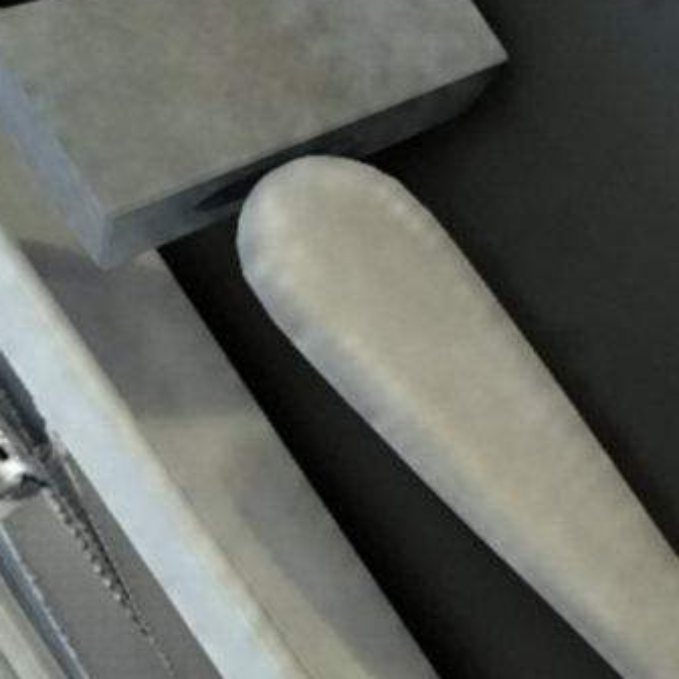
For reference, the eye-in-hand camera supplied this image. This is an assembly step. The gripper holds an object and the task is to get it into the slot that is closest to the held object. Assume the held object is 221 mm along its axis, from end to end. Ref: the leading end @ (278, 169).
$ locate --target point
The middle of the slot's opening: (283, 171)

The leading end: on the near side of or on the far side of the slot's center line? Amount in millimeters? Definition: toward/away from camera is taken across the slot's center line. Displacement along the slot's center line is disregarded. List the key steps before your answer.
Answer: Leading end at (278, 169), slot at (283, 171)
Gap along the axis ≈ 2.3 mm
Pushed straight in, it lands at (265, 150)
Its miss has a component of 26.8 px to the near side
Scale that way ≈ 3.05 px/mm
Offset = 26.8 / 3.05 = 8.8 mm
Final answer: near side, 8.8 mm
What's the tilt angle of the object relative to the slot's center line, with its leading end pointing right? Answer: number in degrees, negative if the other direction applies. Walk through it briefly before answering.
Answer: Leading end at (278, 169)
50 mm back along its center line: (600, 553)
If it were straight, that would be at (557, 582)
The difference has a component of 51.7 px right
At about 10.08 px/mm, that's 51.7 / 10.08 = 5.1 mm
Its rear end leans asin(5.1 / 50) = 6° that way, so its leading end points left
Final answer: -6
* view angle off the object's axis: 71°
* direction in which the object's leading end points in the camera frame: [-0.64, -0.76, 0.02]
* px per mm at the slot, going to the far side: 2.8
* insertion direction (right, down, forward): [-0.56, -0.83, 0.00]
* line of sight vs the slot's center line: 73°
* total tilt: 6°
